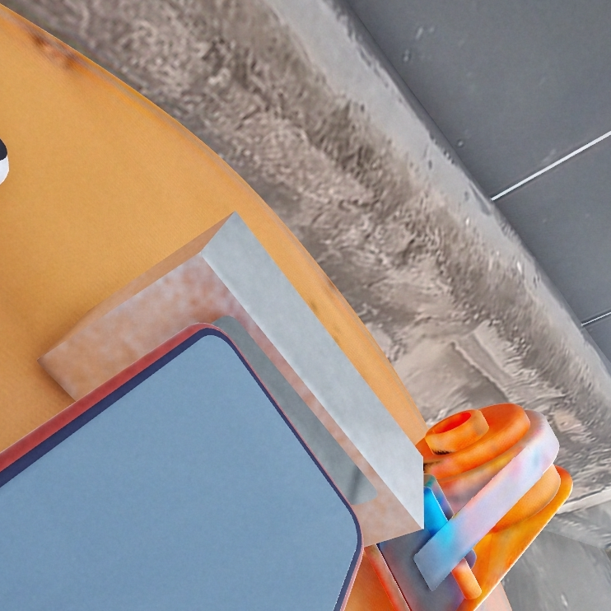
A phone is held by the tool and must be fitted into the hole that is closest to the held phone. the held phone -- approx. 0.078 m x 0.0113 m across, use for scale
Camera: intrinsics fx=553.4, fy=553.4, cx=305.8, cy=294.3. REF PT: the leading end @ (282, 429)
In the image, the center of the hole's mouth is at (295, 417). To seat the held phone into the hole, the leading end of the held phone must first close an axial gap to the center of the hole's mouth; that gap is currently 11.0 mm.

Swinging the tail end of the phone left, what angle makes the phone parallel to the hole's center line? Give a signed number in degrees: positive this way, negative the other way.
-12

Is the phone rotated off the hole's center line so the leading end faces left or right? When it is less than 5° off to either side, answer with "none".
Right

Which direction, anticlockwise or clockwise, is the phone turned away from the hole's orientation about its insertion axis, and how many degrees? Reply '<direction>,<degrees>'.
anticlockwise,4

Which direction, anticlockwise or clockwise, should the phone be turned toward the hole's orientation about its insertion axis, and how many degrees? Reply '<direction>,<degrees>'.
clockwise,4

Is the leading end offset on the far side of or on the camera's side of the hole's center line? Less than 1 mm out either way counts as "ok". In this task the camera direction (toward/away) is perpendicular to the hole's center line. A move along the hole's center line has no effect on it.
Camera's side

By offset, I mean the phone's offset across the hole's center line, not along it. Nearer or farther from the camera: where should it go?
farther

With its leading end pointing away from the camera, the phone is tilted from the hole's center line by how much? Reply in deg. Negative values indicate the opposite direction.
6

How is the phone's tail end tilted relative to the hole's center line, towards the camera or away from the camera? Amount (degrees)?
Towards, 6°

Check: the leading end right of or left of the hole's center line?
Left

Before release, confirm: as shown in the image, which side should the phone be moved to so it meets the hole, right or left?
Right
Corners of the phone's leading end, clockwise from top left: (201, 342), (225, 325), (362, 516), (335, 527)
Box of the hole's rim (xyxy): [199, 311, 382, 507]
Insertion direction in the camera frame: [0.18, -0.47, 0.86]
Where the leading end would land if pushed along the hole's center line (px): (289, 404)
